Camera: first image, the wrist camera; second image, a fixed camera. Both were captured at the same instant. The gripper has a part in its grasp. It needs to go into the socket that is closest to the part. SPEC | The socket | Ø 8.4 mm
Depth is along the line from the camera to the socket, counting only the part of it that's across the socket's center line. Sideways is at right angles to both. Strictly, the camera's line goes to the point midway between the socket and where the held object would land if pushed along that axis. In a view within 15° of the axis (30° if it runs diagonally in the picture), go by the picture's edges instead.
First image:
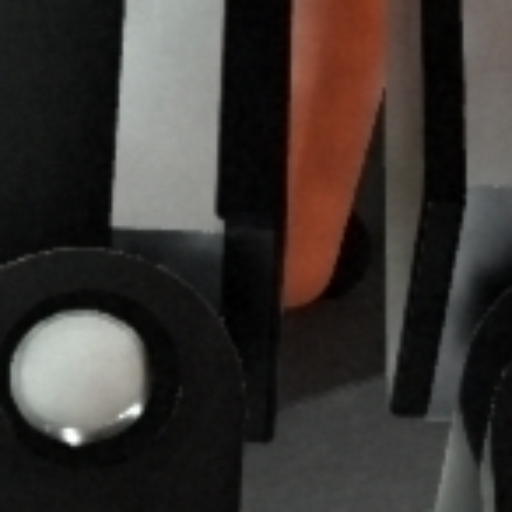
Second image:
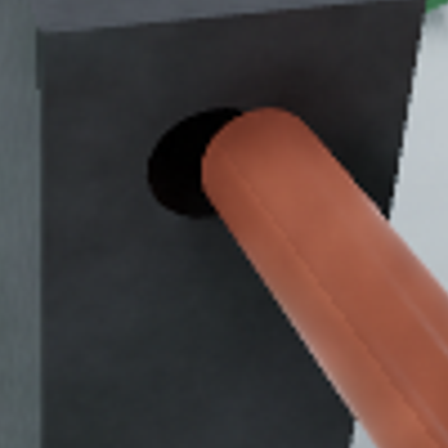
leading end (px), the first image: (285, 257)
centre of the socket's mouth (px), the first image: (316, 247)
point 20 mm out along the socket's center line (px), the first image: (339, 141)
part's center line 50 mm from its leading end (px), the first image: (324, 54)
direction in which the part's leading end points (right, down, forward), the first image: [-0.01, 0.46, 0.89]
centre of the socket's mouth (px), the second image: (212, 164)
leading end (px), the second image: (258, 163)
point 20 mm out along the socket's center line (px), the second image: (307, 376)
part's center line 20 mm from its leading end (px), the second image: (392, 338)
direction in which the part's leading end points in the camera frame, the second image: [-0.18, -0.51, 0.84]
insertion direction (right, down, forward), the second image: [-0.12, -0.62, 0.78]
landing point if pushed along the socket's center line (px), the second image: (254, 156)
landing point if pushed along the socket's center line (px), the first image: (284, 261)
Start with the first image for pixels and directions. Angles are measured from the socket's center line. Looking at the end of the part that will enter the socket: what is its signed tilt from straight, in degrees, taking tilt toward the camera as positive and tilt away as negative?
-8°
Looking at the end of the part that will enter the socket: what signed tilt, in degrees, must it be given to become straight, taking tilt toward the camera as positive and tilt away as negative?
8°
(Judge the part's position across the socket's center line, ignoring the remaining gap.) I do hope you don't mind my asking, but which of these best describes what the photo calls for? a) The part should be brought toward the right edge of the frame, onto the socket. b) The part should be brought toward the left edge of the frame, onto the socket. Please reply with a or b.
a
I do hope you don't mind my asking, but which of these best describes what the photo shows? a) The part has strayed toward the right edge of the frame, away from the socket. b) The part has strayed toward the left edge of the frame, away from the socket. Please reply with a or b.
b
